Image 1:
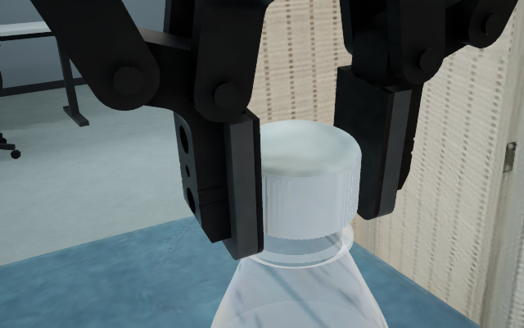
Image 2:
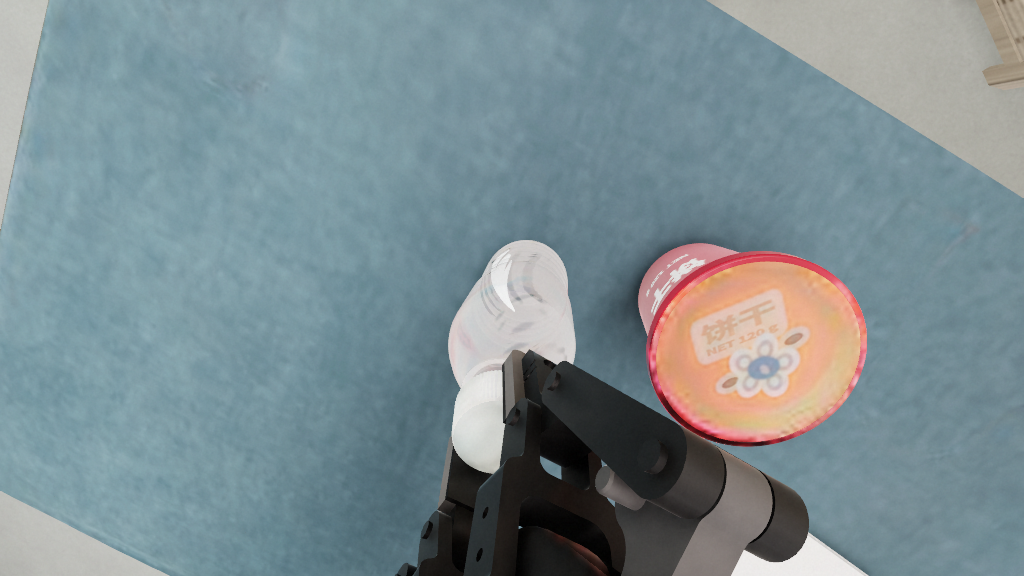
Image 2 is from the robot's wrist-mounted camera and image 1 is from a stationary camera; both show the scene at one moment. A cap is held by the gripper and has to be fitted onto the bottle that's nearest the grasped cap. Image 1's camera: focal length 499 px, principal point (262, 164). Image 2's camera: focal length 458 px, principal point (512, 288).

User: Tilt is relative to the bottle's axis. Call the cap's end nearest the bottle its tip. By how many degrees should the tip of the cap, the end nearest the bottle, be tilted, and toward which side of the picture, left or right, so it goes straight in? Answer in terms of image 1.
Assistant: 2.4° to the right
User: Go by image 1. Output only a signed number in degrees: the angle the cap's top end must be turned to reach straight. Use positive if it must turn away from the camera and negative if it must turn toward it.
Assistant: 8.6
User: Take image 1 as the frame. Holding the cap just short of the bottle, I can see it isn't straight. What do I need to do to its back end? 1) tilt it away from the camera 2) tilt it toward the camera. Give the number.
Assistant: 1
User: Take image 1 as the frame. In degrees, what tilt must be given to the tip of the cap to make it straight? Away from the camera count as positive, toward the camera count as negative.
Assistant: -8.6°
